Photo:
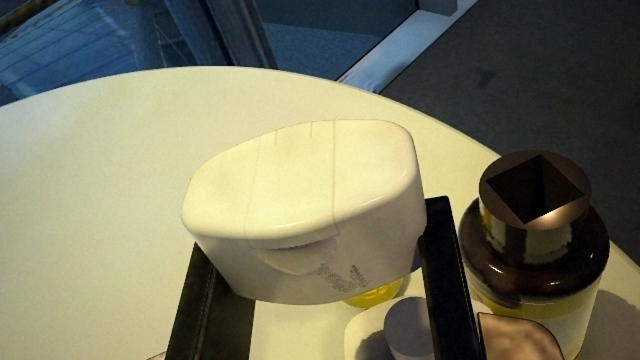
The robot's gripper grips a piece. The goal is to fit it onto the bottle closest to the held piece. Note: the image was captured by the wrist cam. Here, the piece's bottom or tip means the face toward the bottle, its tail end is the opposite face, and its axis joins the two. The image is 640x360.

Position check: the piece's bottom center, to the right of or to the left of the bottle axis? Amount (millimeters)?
Left, 13.6 mm
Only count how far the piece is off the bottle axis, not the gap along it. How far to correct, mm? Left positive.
-13.6 mm
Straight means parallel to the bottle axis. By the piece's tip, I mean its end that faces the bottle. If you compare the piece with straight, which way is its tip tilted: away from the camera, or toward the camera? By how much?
Toward the camera, 4.5 degrees
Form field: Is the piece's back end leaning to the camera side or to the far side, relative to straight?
The back end leans 4.5° to the far side.
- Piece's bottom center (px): (325, 244)
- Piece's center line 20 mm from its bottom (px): (297, 182)
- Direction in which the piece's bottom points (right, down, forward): [0.28, 0.70, 0.66]
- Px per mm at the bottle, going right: 3.5
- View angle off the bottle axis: 25.4°
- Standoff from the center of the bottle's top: 45.9 mm
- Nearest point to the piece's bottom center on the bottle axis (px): (387, 233)
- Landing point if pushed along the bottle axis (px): (366, 332)
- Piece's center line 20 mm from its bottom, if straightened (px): (298, 187)
